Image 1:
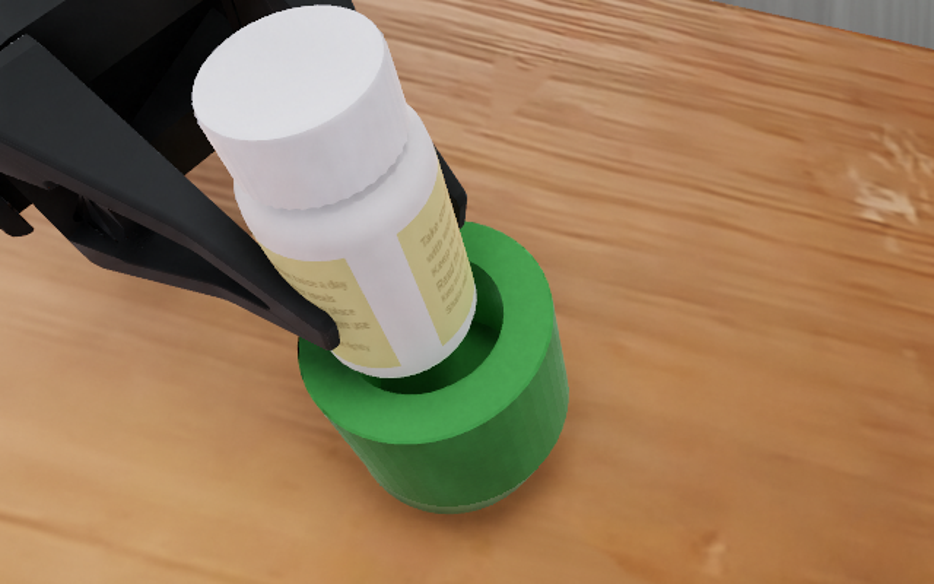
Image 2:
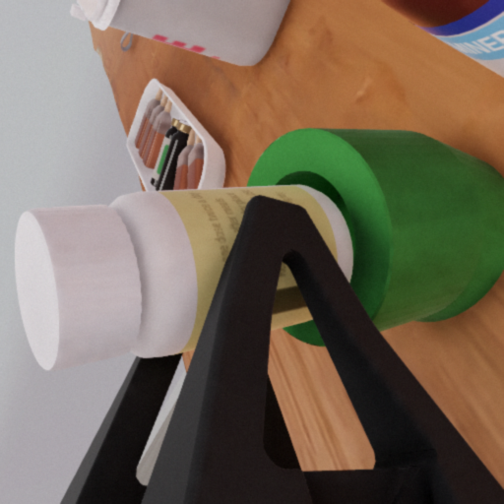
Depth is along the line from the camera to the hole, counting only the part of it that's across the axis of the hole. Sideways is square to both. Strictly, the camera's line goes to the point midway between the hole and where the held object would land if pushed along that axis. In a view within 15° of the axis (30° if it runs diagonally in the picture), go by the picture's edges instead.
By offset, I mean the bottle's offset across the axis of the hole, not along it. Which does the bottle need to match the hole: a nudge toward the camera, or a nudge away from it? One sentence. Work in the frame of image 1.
It needs a nudge toward the camera.

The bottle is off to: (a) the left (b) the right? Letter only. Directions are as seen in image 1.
a
